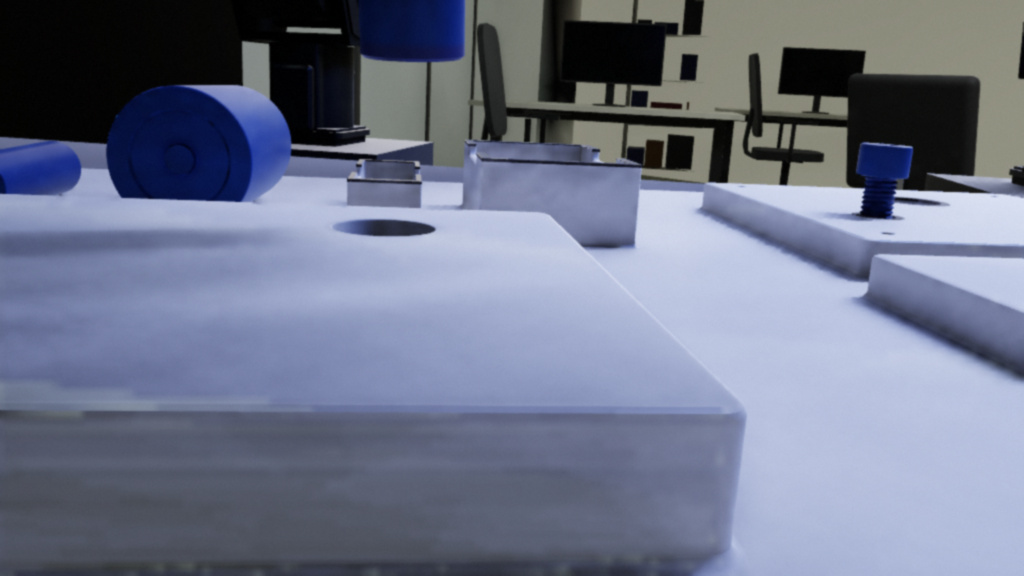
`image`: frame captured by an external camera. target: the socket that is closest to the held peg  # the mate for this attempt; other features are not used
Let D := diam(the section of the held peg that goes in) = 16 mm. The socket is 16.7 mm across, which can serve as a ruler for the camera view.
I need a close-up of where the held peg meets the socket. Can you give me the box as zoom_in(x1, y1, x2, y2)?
zoom_in(260, 0, 640, 380)
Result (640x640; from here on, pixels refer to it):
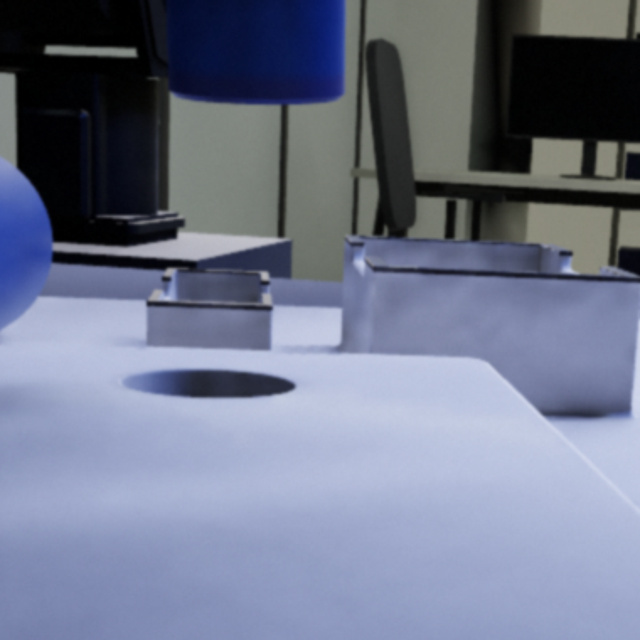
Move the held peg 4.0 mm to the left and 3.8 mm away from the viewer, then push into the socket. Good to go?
Not yet. Swing the held peg's tail end 2 degrees to the right and 6 degrees away from the viewer, pivoting on its bottom. Then make that move, and slide it straight in.
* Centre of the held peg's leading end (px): (257, 96)
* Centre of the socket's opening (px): (208, 382)
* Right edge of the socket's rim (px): (295, 384)
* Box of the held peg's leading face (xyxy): [169, 89, 344, 105]
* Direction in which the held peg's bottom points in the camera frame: [-0.03, 0.94, 0.34]
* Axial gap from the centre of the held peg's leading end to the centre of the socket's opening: 27.2 mm
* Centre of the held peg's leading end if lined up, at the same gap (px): (213, 95)
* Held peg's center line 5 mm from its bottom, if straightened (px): (258, 40)
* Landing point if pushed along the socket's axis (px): (250, 390)
